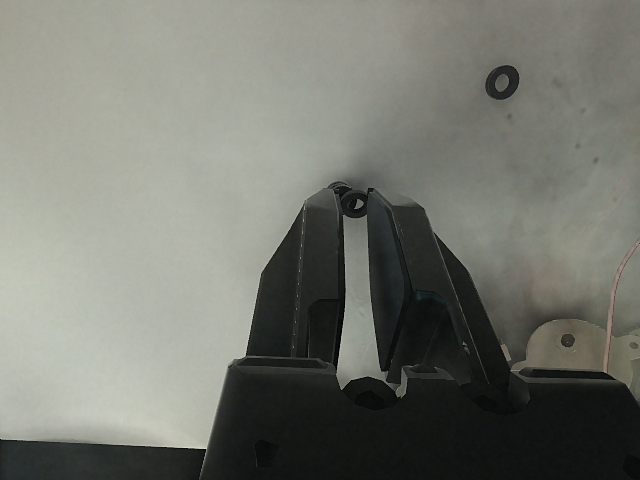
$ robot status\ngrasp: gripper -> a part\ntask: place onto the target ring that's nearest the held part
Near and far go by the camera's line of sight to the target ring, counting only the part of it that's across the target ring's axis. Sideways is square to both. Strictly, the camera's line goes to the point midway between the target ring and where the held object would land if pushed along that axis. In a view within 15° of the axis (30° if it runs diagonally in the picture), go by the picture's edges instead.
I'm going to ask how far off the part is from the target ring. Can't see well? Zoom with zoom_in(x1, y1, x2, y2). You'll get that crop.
zoom_in(300, 140, 400, 240)
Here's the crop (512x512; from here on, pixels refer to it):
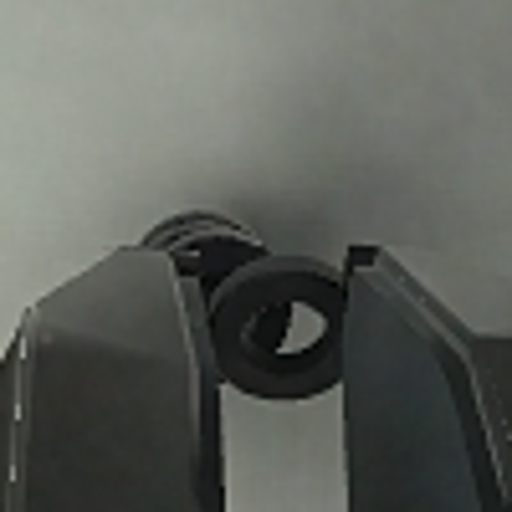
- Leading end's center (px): (284, 319)
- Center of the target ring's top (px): (216, 313)
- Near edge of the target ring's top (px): (186, 243)
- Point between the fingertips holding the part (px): (286, 283)
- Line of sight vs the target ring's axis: 18°
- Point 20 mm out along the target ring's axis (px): (258, 427)
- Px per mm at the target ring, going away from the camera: 15.5
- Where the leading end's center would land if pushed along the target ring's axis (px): (277, 304)
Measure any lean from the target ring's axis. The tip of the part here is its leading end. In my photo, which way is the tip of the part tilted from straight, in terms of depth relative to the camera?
Toward the camera
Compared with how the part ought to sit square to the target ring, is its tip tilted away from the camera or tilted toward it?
Toward it
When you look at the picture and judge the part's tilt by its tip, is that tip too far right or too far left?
The tip is too far right.
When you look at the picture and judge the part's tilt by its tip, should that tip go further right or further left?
The tip should go further left.
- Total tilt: 18°
